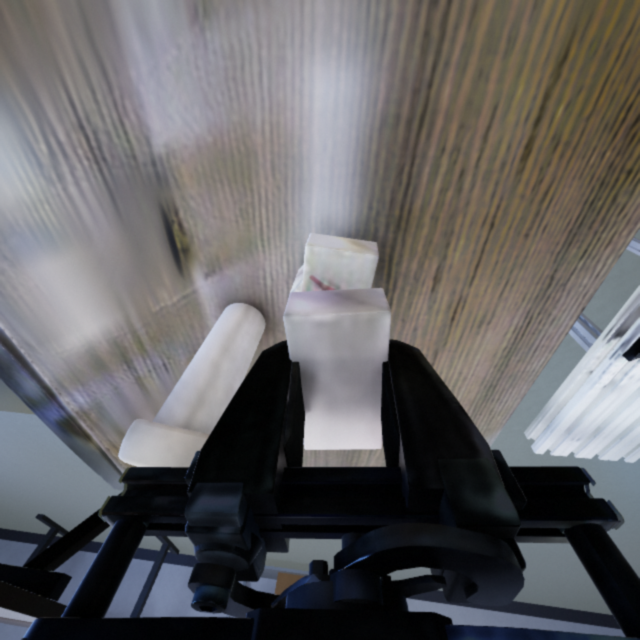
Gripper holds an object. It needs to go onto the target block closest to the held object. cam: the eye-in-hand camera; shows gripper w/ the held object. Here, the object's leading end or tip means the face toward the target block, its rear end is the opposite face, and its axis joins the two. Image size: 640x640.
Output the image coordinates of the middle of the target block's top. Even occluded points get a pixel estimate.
[332, 313]

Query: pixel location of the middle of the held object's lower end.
[339, 362]

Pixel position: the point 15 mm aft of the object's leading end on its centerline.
[340, 393]

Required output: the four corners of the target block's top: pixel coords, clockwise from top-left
[305, 245], [381, 256], [353, 364], [295, 355]

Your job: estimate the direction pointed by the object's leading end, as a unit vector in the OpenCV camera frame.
[0.04, -0.52, 0.85]

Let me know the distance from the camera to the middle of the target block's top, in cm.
12.6 cm

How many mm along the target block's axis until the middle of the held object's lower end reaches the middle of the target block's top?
29 mm

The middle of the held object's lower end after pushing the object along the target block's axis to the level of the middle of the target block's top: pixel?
[342, 316]

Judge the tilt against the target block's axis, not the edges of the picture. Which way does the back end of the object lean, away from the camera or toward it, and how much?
Toward the camera, 5.0 degrees.

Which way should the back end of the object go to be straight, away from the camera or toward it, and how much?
Away from the camera, 5.0 degrees.

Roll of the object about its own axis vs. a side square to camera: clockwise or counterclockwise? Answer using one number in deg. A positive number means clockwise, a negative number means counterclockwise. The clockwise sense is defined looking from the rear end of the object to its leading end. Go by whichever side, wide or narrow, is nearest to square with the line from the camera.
-0.6

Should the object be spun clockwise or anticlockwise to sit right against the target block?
clockwise

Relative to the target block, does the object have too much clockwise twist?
No.

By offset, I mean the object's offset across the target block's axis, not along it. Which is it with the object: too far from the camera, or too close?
Too far from the camera, 1 mm.

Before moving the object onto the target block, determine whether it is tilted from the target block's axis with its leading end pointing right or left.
Left

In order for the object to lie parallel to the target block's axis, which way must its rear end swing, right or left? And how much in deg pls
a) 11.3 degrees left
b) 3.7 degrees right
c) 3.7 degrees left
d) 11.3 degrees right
c

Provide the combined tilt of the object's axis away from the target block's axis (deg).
6.2 degrees
